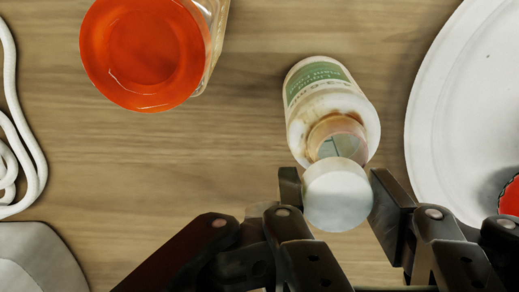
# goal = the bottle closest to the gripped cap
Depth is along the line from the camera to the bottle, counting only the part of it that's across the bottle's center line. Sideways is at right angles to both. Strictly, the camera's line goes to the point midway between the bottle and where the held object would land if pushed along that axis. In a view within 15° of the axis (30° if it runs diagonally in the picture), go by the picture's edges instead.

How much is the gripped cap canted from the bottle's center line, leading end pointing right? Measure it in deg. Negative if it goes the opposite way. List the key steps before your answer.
Leading end at [333, 187]
10 mm back along its center line: [337, 201]
If it were straight, that would be at [337, 200]
The difference has a component of 0.5 px right
At about 2.75 px/mm, that's 0.5 / 2.75 = 0.2 mm
Its tail end leans asin(0.2 / 10) = 1° that way, so its leading end points left
=> -1
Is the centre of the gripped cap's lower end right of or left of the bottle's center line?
Left
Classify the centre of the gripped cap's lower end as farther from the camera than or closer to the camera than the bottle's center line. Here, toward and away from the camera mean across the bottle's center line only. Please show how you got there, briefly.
Leading end at [333, 187], bottle at [341, 156]
Gap along the axis ≈ 13.2 mm
Pushed straight on, it lands at [328, 171]
Its miss has a component of 10.7 px farther from the camera
Scale that way ≈ 2.15 px/mm
Offset = 10.7 / 2.15 = 5.0 mm
=> Farther
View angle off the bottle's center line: 27 deg
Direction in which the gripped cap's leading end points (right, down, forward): [-0.01, -0.42, 0.91]
